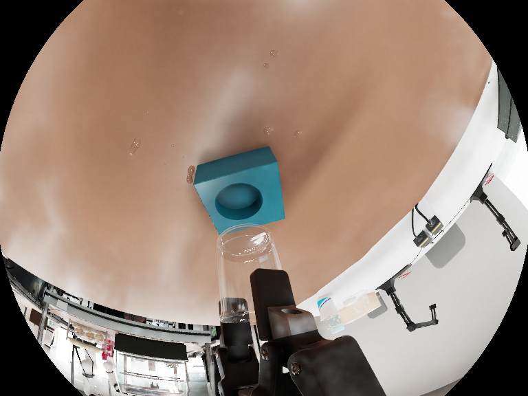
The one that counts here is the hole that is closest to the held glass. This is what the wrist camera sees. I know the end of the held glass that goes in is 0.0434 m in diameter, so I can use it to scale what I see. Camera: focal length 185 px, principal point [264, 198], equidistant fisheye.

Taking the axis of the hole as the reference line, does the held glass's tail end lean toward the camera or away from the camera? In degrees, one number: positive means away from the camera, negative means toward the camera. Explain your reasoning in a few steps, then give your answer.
Leading end at [244, 238]
20 mm back along its center line: [248, 261]
If it were straight, that would be at [248, 260]
The difference has a component of 1.6 px away from the camera
At about 0.73 px/mm, that's 1.6 / 0.73 = 2.2 mm
Its tail end leans asin(2.2 / 20) = 6° that way, so its leading end points toward the camera
So: 6
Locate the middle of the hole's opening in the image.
[239, 203]
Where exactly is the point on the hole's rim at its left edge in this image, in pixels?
[215, 206]
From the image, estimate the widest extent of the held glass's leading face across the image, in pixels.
53 px
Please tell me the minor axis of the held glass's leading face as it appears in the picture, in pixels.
28 px
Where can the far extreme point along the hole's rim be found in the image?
[241, 219]
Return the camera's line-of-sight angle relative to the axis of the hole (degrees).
41°
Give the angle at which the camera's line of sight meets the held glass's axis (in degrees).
58°
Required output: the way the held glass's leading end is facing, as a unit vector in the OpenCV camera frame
[-0.18, -0.71, 0.68]
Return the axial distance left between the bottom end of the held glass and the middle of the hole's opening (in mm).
41.3 mm
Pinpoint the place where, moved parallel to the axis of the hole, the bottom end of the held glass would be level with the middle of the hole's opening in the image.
[239, 203]
